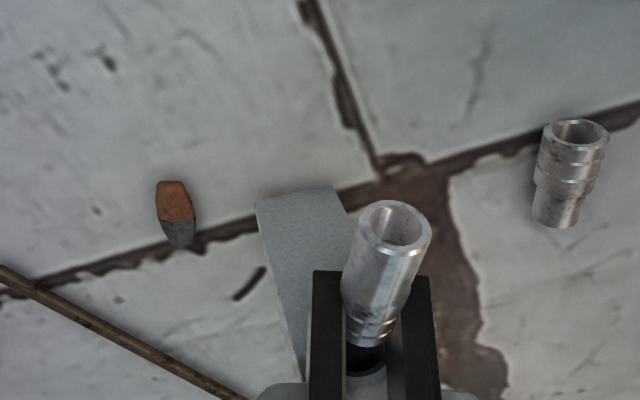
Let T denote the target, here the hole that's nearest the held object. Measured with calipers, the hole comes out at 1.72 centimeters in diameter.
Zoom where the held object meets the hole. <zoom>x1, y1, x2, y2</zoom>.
<zoom>200, 70, 530, 400</zoom>
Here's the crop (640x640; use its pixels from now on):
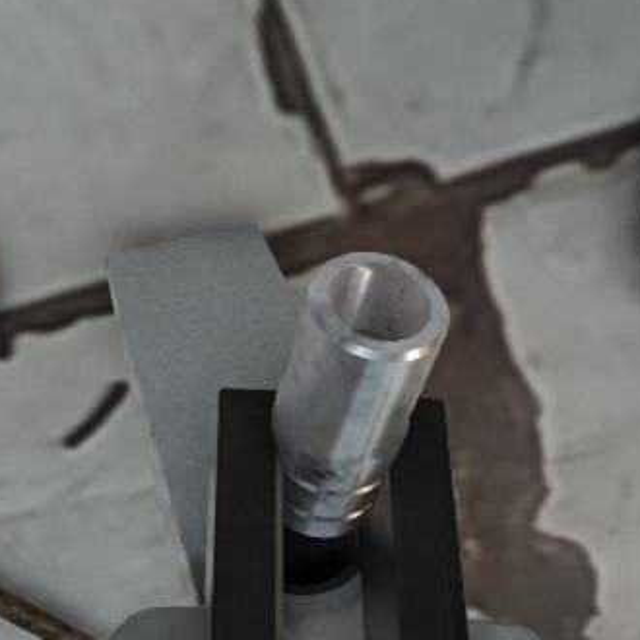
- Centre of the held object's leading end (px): x=315, y=484
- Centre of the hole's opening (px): x=302, y=532
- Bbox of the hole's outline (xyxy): [244, 484, 361, 585]
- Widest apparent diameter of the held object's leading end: 122 px
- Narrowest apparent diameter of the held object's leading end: 104 px
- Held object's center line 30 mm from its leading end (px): x=362, y=351
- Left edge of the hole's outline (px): x=244, y=532
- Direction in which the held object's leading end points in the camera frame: [-0.11, 0.68, 0.72]
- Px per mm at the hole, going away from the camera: 5.8
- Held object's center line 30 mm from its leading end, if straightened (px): x=312, y=325
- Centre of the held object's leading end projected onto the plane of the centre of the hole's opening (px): x=317, y=540
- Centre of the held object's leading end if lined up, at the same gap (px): x=300, y=475

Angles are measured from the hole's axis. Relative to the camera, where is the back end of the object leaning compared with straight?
Toward the camera

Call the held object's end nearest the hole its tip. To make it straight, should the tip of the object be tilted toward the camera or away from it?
The tip should be tilted 7.1° toward the camera.

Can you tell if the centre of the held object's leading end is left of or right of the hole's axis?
Right

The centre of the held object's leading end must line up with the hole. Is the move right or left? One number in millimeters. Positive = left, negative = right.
+2

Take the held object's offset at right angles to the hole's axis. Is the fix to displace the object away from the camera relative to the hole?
Yes

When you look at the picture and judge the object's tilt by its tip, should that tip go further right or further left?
The tip should go further right.

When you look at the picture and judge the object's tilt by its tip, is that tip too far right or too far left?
The tip is too far left.
